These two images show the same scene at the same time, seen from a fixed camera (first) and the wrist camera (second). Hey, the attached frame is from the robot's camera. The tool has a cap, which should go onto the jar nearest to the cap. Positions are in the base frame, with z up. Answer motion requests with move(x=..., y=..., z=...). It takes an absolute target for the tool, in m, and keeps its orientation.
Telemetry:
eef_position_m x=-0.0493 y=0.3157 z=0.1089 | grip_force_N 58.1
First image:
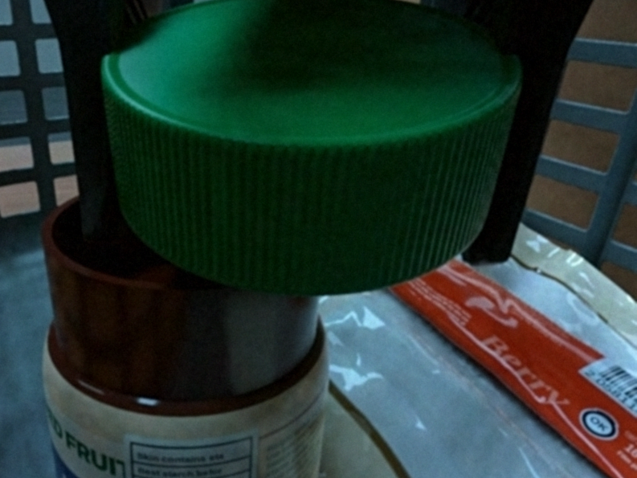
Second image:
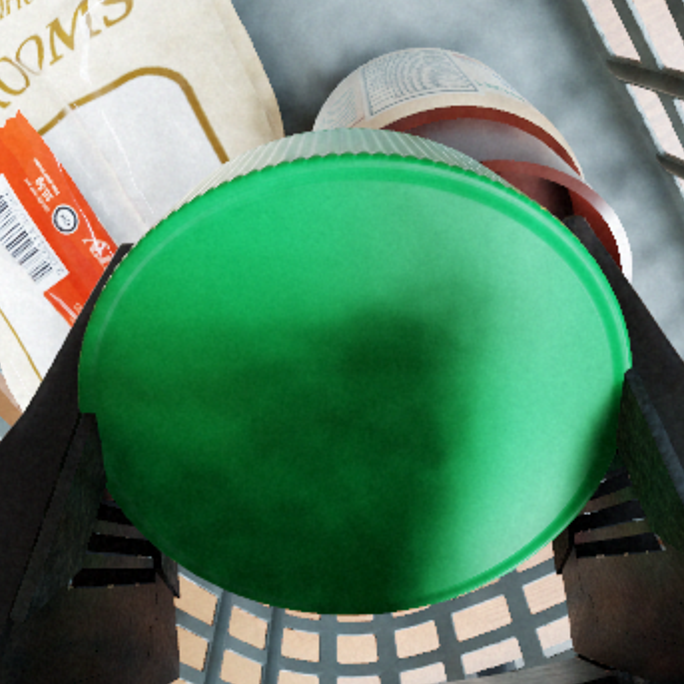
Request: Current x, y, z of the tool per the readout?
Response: x=-0.0493 y=0.3157 z=0.1089
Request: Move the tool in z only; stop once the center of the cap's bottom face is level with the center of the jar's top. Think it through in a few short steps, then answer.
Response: Now at x=-0.0493 y=0.3157 z=0.1089
Move by x=0.0000 y=0.0000 z=-0.0123
x: -0.0493 + 0.0000 = -0.0493
y: 0.3157 + 0.0000 = 0.3157
z: 0.1089 - 0.0123 = 0.0966
Answer: move(x=-0.0493, y=0.3157, z=0.0966)
